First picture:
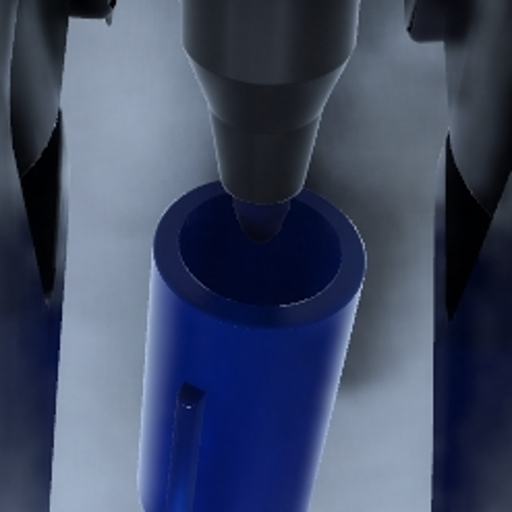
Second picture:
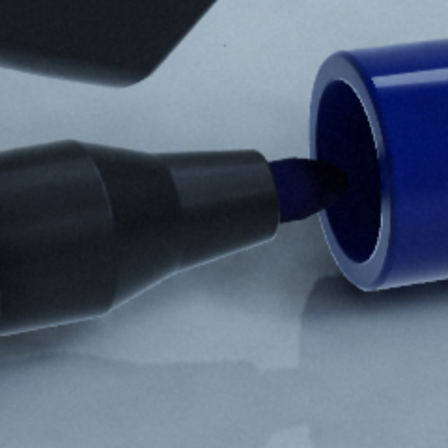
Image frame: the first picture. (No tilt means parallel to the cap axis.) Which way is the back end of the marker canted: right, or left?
It's canted left.
